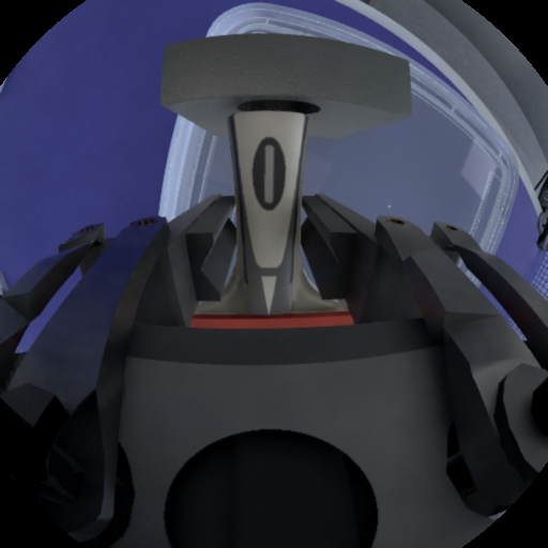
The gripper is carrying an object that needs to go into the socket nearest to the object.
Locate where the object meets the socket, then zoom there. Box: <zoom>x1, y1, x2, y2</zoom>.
<zoom>130, 20, 440, 330</zoom>
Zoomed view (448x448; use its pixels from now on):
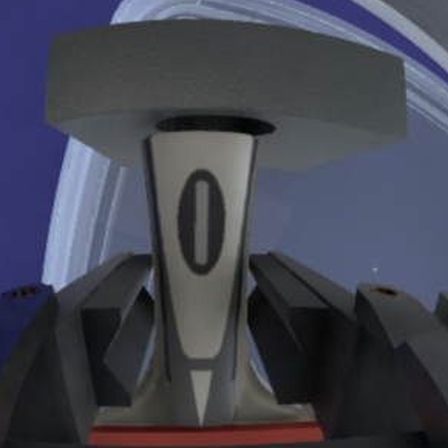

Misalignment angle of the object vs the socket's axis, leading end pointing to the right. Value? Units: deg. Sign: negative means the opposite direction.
0

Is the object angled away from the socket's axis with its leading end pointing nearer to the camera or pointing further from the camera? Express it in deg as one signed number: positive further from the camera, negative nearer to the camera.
-3

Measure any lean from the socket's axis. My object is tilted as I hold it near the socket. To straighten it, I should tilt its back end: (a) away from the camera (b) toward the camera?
b

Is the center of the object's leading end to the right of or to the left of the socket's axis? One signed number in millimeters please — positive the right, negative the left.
-4
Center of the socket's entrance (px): (215, 126)
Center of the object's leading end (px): (201, 137)
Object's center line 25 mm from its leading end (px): (200, 218)
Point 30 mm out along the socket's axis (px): (214, 220)
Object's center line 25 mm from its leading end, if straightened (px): (200, 218)
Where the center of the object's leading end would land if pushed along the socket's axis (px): (201, 124)
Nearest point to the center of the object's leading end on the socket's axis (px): (215, 139)
